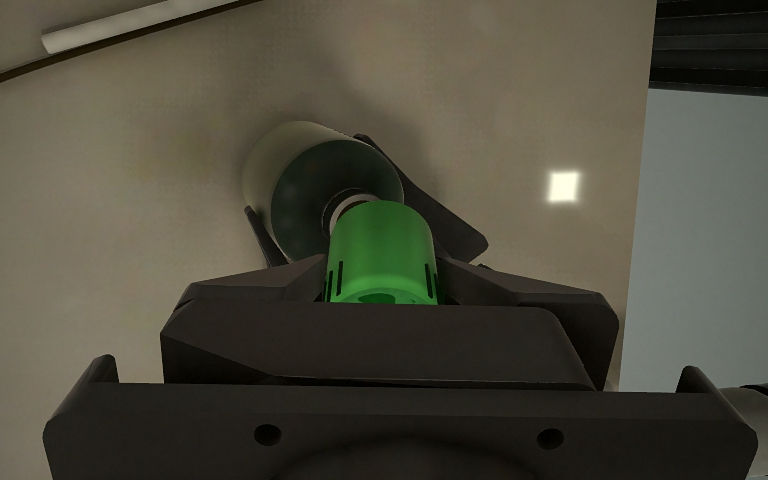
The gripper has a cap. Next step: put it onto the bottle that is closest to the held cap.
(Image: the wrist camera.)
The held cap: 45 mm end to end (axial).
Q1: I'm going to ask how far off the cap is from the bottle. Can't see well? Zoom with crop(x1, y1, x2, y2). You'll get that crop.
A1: crop(270, 140, 450, 320)
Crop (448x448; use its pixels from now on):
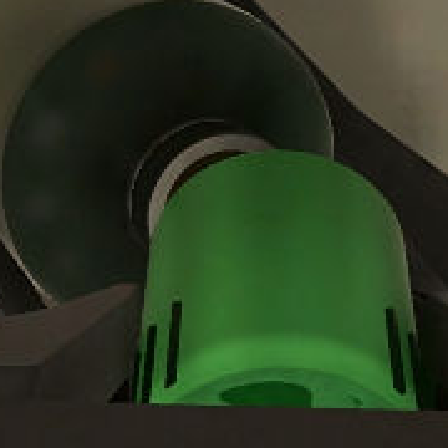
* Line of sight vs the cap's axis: 35°
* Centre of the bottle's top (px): [228, 215]
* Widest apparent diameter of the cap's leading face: 254 px
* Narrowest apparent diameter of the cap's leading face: 206 px
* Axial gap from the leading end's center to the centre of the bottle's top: 20 mm
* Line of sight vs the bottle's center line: 26°

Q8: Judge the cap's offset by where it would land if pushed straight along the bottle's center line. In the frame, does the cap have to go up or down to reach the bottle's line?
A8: It has to go up in the frame.

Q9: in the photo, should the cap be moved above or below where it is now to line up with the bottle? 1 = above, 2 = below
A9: 1
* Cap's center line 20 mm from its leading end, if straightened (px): [334, 301]
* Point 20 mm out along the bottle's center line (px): [275, 252]

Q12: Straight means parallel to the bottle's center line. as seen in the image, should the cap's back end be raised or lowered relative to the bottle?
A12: it should be raised.

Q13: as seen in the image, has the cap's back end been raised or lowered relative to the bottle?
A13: it's been lowered.
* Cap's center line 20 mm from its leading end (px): [278, 344]
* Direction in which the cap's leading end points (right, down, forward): [-0.01, -0.57, 0.82]
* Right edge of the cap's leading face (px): [402, 268]
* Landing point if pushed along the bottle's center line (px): [229, 220]
